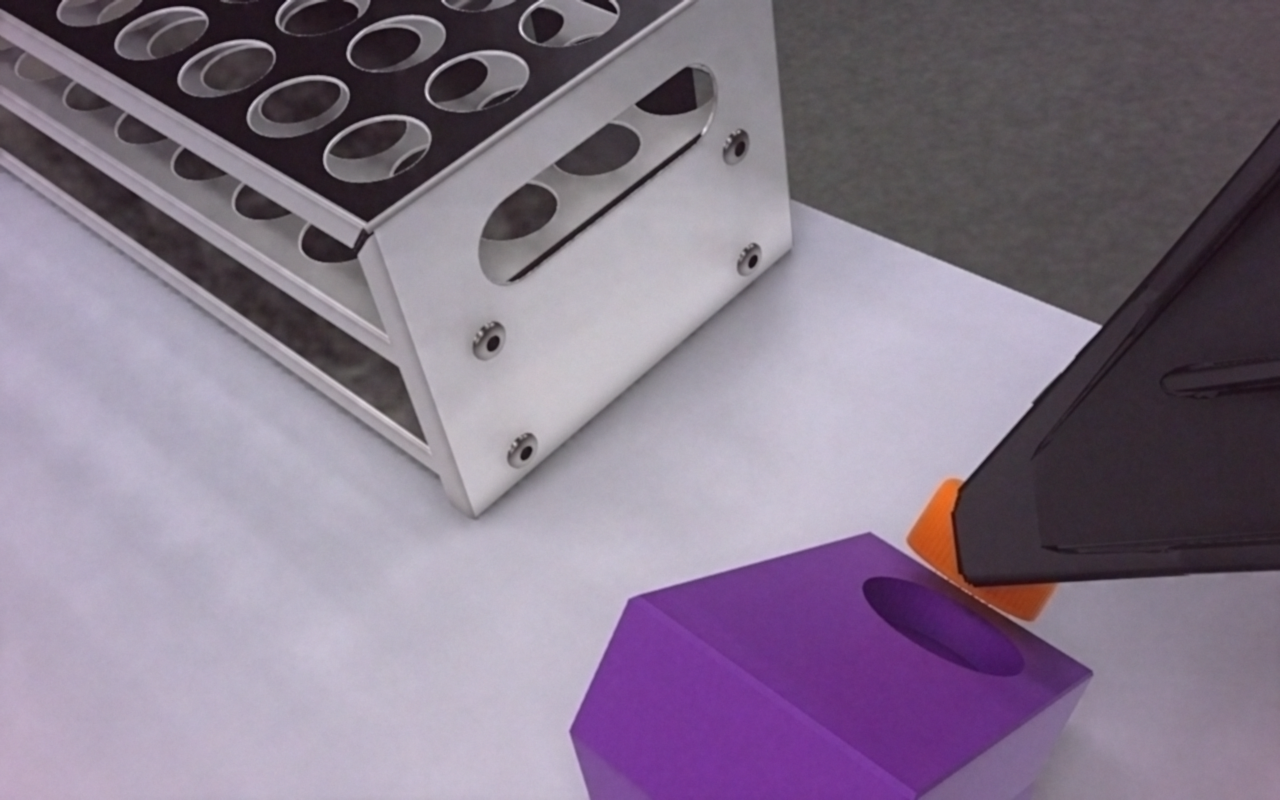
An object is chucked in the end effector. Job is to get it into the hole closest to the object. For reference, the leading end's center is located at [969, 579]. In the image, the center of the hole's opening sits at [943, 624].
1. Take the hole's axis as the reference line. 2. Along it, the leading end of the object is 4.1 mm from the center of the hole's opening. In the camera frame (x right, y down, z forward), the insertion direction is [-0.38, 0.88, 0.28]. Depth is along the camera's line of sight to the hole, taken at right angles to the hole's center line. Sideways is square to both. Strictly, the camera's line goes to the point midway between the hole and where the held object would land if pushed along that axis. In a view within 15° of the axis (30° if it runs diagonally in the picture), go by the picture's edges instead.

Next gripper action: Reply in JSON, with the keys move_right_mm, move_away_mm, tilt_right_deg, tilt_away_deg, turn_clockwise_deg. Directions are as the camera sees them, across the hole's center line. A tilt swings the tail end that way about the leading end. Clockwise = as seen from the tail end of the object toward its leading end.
{"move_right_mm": -0.4, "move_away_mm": -10.6, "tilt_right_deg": -5, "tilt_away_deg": -8, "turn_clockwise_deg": 0}
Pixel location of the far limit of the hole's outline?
[955, 600]
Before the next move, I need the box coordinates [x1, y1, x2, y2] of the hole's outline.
[862, 576, 1023, 676]
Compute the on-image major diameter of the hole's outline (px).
181 px
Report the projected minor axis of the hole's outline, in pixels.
57 px
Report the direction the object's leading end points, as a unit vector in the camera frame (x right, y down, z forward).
[-0.50, 0.85, 0.16]
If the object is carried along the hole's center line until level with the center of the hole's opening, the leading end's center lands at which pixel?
[956, 604]
